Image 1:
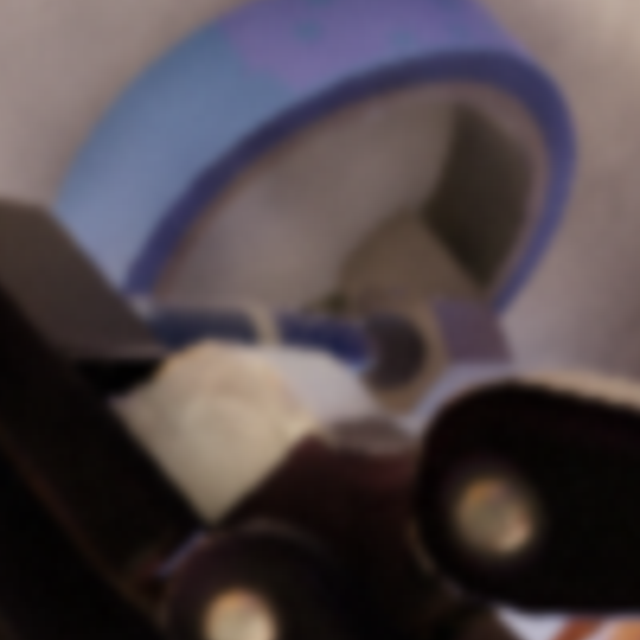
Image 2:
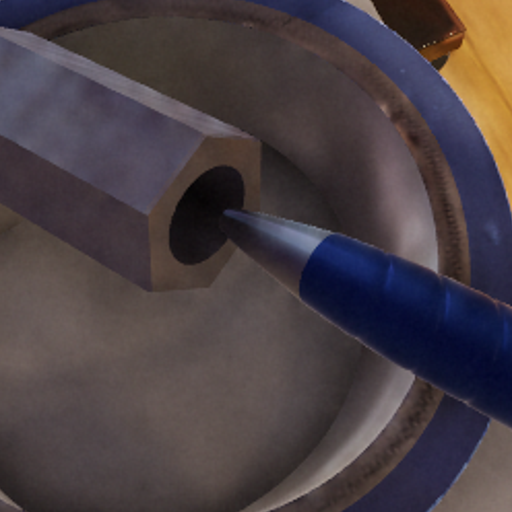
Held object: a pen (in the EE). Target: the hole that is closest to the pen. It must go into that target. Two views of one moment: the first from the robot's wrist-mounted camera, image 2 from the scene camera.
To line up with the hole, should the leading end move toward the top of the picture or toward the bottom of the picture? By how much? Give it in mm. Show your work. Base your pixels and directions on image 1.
Leading end at (372, 350), hole at (386, 350)
Gap along the axis ≈ 1.5 mm
Pushed straight in, it lands at (376, 350)
Its miss has a component of 0.3 px toward the top of the picture
Scale that way ≈ 6.26 px/mm
Offset = 0.3 / 6.26 = 0.0 mm
Answer: 0.0 mm

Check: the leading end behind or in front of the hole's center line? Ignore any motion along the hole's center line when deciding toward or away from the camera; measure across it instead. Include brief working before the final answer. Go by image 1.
Image 1: leading end at (372, 350), hole at (386, 350)
Image 2: leading end at (226, 218), hole at (207, 215)
Let g be the gap along the axis, d the offset away from image 1's camera, and s the offset downward in image 1
s ≈ 0.0 mm
In image 1 it looks 2.1 mm out along the axis: 0.32 g + 0.95 d = 2.1
In image 2 it looks 2.1 mm out along the axis: 0.84 g + 0.49 d - 0.23 s = 2.1
Solving: g = 1.5 mm, d = 1.7 mm
Answer: Behind

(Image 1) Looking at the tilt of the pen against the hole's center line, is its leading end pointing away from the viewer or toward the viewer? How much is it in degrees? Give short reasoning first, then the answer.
If it were straight, the pen would be seen about 20° from end-on
It's seen about 20° from end-on
Its tail end leans 20 - 20 = 0°
Answer: 0°
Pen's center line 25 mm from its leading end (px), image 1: (313, 349)
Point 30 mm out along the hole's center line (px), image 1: (316, 349)
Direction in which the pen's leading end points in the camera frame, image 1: [0.39, 0.11, 0.91]
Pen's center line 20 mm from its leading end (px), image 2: (368, 292)
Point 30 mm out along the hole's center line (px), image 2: (427, 331)
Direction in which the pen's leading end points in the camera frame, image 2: [-0.75, -0.37, 0.54]
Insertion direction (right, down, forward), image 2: [-0.75, -0.38, 0.54]
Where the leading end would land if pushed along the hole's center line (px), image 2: (216, 213)

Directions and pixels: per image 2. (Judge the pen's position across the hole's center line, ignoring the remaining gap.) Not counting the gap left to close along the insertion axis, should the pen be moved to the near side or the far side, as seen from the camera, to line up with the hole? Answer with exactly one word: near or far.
near
